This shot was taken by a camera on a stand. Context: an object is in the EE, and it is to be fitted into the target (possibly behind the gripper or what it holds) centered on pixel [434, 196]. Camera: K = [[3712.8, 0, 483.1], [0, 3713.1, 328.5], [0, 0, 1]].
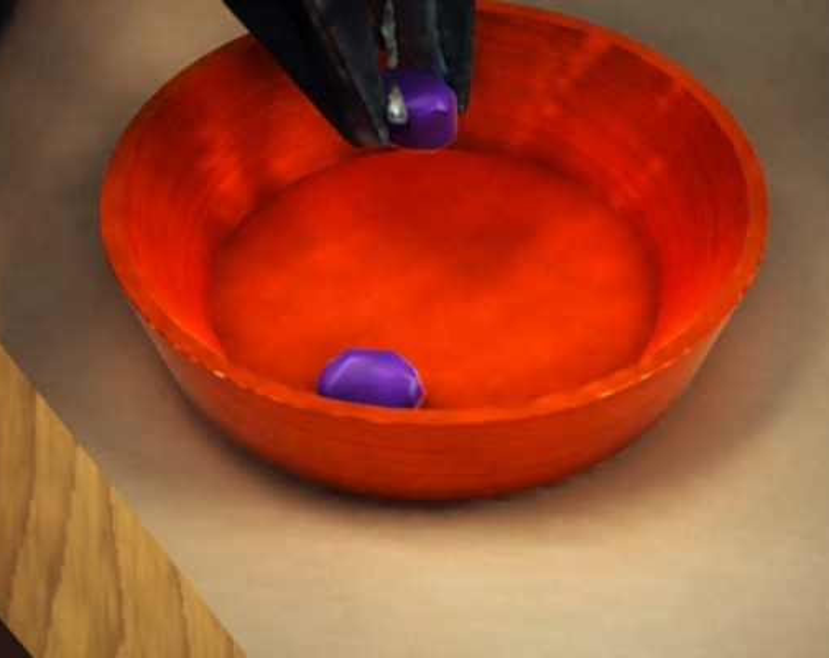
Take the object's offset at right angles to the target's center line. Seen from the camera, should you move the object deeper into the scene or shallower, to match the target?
Shallower
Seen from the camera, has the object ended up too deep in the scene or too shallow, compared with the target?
Too deep
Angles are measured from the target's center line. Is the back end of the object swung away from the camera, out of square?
Yes
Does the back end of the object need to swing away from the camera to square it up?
No
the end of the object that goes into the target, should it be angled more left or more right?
left
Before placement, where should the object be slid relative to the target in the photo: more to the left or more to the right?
It should be slid more to the right.
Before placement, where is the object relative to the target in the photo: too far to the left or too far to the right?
It's too far to the left.
